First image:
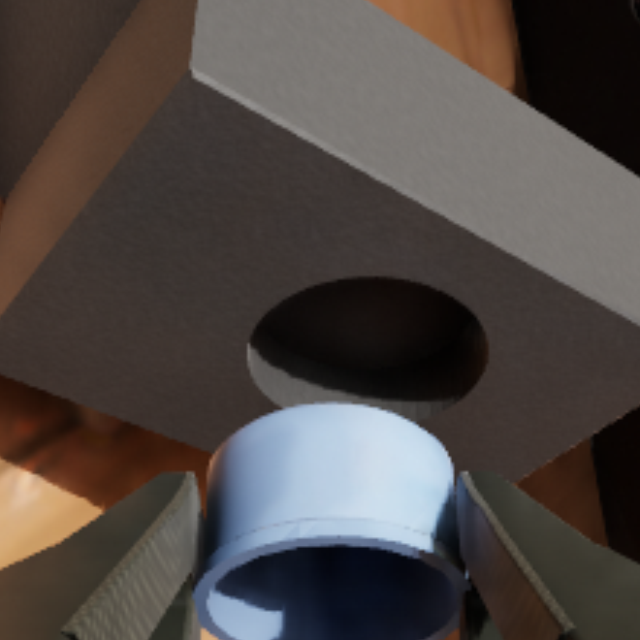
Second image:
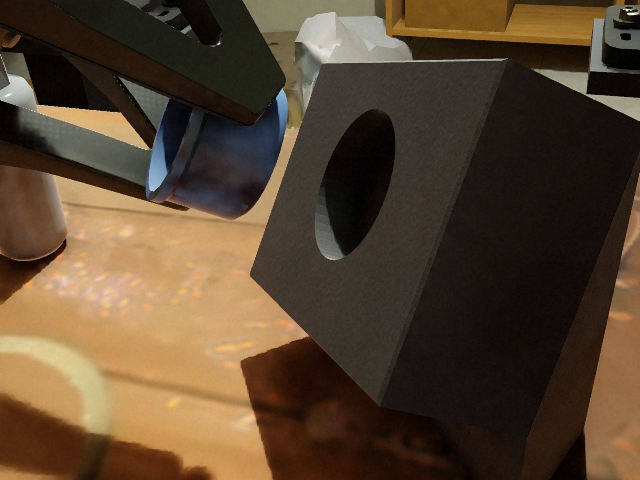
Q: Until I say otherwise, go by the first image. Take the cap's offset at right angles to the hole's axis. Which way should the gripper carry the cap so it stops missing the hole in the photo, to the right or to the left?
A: It should carry it to the right.
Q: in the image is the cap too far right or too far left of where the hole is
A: too far left
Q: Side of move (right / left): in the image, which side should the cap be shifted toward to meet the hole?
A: Right
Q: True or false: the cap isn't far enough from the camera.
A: True
